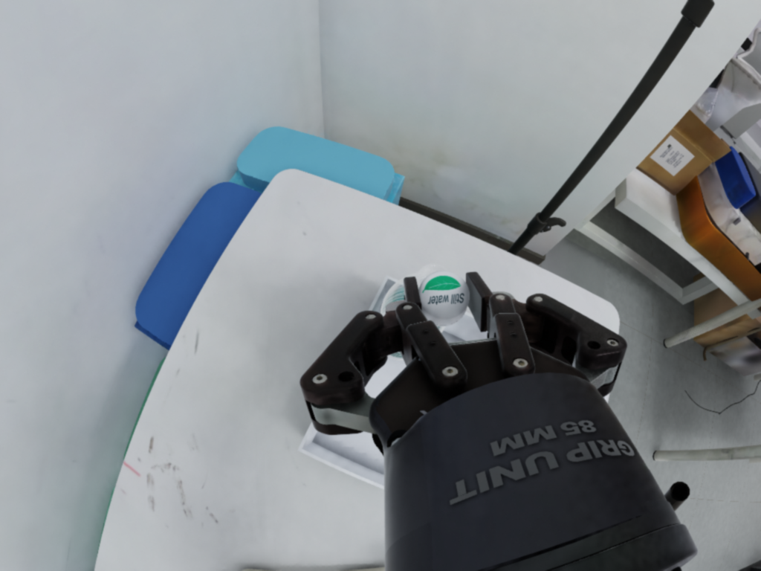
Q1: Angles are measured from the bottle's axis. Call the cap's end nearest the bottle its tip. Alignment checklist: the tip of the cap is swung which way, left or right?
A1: right

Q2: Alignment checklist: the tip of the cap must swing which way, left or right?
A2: left

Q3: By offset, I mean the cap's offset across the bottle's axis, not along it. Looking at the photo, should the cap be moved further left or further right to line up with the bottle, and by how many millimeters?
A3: Further left, 1.5 mm

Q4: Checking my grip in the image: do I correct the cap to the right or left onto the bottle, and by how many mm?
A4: Left, 1.5 mm

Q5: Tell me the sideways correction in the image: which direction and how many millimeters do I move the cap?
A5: Left, 1.5 mm

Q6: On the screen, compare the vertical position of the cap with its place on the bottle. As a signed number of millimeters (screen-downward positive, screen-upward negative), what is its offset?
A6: +18.4 mm
